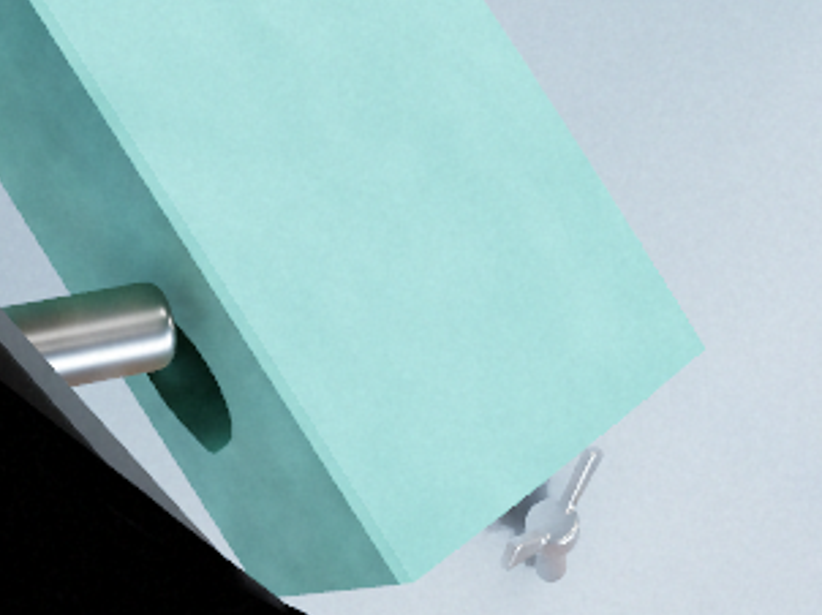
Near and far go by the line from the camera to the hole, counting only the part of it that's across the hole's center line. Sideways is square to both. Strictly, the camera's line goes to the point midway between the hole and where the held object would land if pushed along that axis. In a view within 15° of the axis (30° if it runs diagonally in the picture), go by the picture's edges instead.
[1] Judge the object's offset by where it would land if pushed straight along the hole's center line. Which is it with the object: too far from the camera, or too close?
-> Too close to the camera, 6 mm.

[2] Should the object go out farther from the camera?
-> Yes

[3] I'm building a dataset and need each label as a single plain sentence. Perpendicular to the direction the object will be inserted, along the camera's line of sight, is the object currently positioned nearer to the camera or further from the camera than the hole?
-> It is positioned nearer to the camera.

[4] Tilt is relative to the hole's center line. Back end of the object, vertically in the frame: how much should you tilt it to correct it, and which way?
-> 20°, down

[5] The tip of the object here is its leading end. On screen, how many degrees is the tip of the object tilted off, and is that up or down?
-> 20°, down

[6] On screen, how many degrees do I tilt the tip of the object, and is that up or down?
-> 20°, up

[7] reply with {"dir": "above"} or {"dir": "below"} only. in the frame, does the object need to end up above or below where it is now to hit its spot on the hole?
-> {"dir": "below"}

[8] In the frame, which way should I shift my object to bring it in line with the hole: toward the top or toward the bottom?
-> bottom

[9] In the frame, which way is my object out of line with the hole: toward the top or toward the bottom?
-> top
